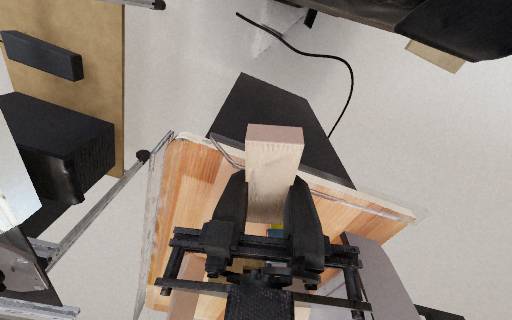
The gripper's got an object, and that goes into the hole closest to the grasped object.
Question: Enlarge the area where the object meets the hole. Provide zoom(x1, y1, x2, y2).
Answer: zoom(160, 90, 370, 300)
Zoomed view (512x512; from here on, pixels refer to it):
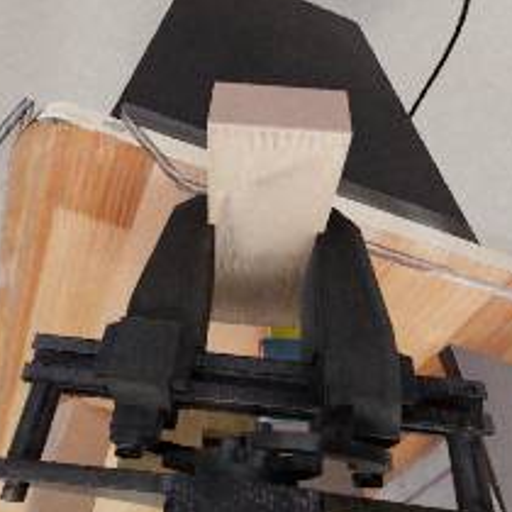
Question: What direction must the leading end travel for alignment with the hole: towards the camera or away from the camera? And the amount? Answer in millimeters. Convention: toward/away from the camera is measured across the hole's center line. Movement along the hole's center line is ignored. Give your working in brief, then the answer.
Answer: Leading end at [254, 307], hole at [235, 450]
Gap along the axis ≈ 90.8 mm
Pushed straight in, it lands at [246, 401]
Its miss has a component of 50.4 px away from the camera
Scale that way ≈ 2.32 px/mm
Offset = 50.4 / 2.32 = 21.7 mm
Final answer: 21.7 mm towards
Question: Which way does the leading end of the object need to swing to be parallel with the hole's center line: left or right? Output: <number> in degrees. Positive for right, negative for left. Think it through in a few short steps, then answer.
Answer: Leading end at [254, 307]
50 mm back along its center line: [264, 219]
If it were straight, that would be at [261, 216]
The difference has a component of 2.6 px right
At about 3.68 px/mm, that's 2.6 / 3.68 = 0.7 mm
Its tail end leans asin(0.7 / 50) = 1° that way, so its leading end points left
Final answer: 1
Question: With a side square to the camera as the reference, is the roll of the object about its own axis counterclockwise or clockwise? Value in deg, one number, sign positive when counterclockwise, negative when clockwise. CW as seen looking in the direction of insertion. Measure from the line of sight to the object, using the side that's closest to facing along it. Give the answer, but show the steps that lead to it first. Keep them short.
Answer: Across its leading end, its midline runs from [212, 303] to [295, 310]
Square to the camera, that would run from [212, 301] to [295, 312]
So it's rolled about 3° counterclockwise
Final answer: 3
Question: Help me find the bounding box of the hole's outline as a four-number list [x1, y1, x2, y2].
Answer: [198, 428, 270, 474]
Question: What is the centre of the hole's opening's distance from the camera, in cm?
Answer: 25.2 cm
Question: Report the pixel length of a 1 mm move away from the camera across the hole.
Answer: 2.5
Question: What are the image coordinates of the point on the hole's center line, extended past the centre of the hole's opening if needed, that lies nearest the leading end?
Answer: [239, 368]
